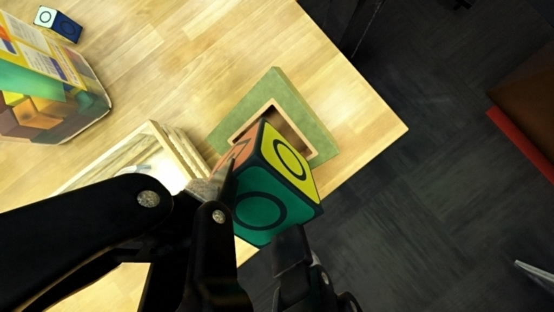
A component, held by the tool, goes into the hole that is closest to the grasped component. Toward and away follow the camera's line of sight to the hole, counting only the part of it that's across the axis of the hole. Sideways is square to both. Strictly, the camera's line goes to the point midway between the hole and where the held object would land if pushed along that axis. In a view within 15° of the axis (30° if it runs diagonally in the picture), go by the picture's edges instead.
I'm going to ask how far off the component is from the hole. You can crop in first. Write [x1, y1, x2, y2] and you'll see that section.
[200, 50, 370, 220]
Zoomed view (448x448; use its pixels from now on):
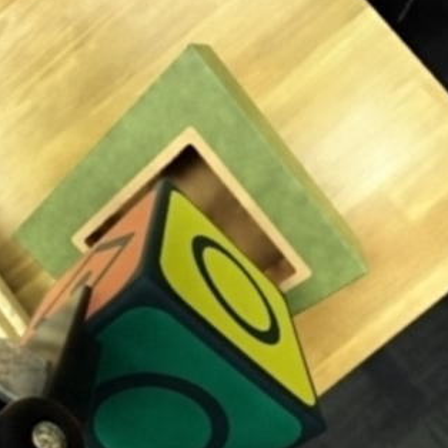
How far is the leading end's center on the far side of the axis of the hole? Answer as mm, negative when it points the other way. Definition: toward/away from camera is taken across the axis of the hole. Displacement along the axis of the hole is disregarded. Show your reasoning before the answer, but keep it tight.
Leading end at [168, 291], hole at [186, 256]
Gap along the axis ≈ 22.7 mm
Pushed straight in, it lands at [185, 261]
Its miss has a component of 5.0 px away from the camera
Scale that way ≈ 2.43 px/mm
Offset = 5.0 / 2.43 = 2.1 mm
=> 2.1
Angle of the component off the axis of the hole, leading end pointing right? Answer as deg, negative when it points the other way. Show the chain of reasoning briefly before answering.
Leading end at [168, 291]
50 mm back along its center line: [154, 413]
If it were straight, that would be at [102, 400]
The difference has a component of 50.9 px right
At about 4.58 px/mm, that's 50.9 / 4.58 = 11.1 mm
Its rear end leans asin(11.1 / 50) = 13° that way, so its leading end points left
=> -13
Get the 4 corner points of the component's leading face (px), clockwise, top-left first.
[47, 288], [165, 174], [286, 294], [169, 380]
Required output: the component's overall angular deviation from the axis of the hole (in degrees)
13°
